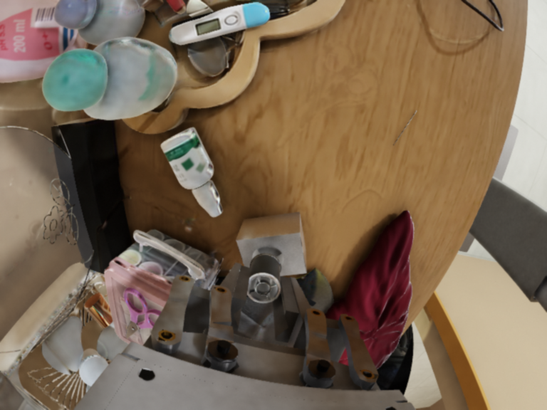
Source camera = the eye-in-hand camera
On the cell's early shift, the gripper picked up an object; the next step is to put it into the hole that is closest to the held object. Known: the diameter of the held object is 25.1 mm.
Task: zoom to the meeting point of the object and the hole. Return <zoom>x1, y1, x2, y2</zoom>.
<zoom>220, 210, 320, 310</zoom>
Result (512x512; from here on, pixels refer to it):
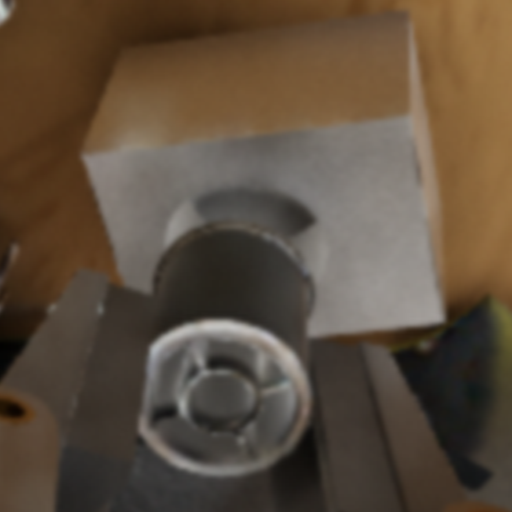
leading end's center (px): (233, 292)
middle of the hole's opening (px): (246, 249)
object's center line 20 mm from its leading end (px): (226, 355)
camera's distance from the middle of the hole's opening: 21.3 cm
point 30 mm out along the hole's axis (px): (224, 372)
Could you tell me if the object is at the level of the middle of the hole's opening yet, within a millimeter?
no
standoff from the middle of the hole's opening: 11 mm
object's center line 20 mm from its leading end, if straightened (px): (218, 378)
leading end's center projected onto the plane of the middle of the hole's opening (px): (240, 251)
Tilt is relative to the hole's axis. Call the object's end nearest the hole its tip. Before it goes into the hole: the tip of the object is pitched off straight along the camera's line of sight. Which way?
Away from the lens
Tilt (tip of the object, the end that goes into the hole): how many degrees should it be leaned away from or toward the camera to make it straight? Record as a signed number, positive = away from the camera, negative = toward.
-12°
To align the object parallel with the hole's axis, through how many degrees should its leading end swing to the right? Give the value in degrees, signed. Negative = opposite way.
1
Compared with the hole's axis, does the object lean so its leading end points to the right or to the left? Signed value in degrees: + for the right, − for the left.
-1
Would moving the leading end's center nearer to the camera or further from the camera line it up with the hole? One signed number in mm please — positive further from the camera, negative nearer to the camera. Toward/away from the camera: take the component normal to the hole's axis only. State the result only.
-1
